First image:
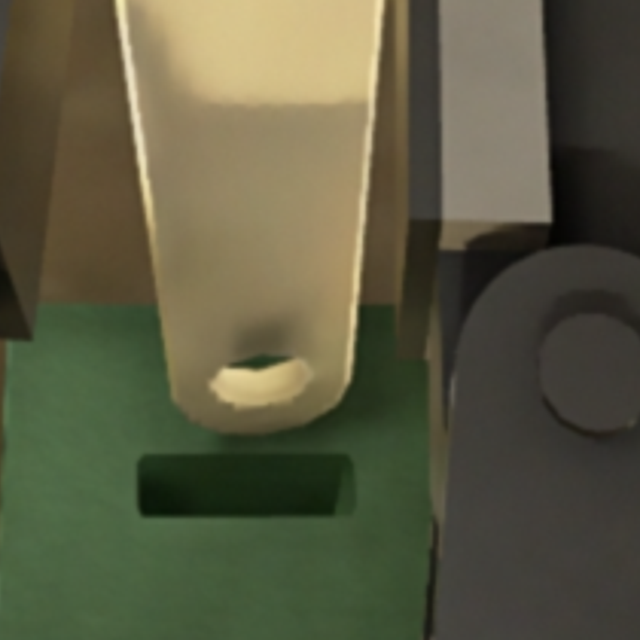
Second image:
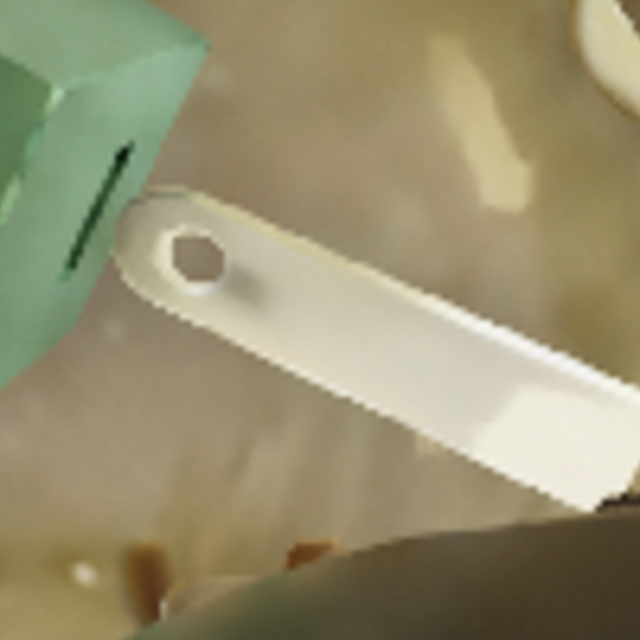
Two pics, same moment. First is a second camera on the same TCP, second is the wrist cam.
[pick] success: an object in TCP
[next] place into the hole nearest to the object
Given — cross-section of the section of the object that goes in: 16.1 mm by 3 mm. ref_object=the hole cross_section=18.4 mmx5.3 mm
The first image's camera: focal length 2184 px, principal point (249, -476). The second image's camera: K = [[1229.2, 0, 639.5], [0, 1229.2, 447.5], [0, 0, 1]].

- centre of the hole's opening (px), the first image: (246, 484)
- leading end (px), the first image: (261, 419)
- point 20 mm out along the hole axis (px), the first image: (261, 371)
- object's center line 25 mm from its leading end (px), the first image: (257, 267)
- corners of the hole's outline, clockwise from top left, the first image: (136, 453), (353, 453), (357, 516), (136, 517)
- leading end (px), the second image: (116, 220)
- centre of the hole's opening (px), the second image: (94, 214)
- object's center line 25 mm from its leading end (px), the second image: (315, 313)
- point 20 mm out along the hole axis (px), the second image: (256, 303)
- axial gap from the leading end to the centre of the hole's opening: 0.13 cm
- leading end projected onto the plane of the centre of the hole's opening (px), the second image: (105, 214)
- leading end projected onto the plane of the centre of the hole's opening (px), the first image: (260, 426)

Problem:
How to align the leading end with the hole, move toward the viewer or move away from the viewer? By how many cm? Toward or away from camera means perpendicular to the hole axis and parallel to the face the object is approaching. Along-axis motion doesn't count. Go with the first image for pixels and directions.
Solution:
0.51 cm toward

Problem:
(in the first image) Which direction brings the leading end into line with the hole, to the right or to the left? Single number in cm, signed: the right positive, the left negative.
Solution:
-0.05

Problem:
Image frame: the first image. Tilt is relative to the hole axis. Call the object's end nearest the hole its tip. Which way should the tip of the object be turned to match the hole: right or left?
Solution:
Left

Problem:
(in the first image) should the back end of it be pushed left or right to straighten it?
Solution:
right

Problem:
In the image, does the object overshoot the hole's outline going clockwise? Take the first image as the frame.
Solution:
No.

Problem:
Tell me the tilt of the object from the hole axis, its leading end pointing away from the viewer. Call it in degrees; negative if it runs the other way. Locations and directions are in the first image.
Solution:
0
